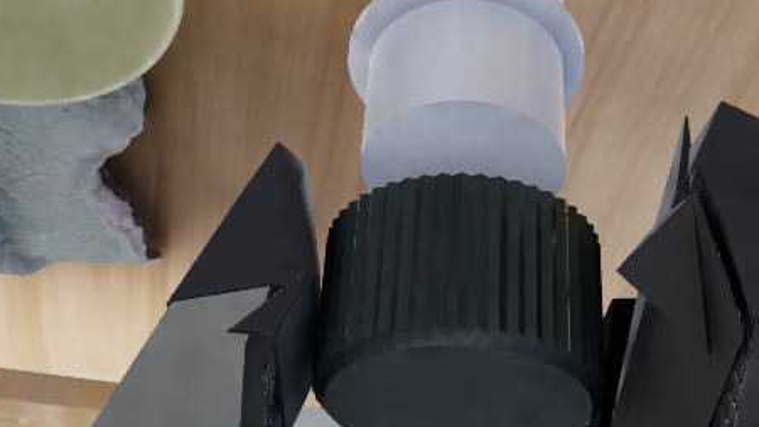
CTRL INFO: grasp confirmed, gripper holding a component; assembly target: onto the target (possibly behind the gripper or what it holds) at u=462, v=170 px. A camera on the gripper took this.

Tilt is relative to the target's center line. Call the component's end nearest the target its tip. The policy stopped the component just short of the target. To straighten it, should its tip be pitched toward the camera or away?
Its tip should be pitched away from the camera.

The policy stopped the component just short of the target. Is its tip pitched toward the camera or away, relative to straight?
Its tip is pitched toward the camera.

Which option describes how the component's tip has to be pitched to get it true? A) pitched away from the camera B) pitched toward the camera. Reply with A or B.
A

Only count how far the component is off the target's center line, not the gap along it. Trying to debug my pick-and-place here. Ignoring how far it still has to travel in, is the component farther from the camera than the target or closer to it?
Closer
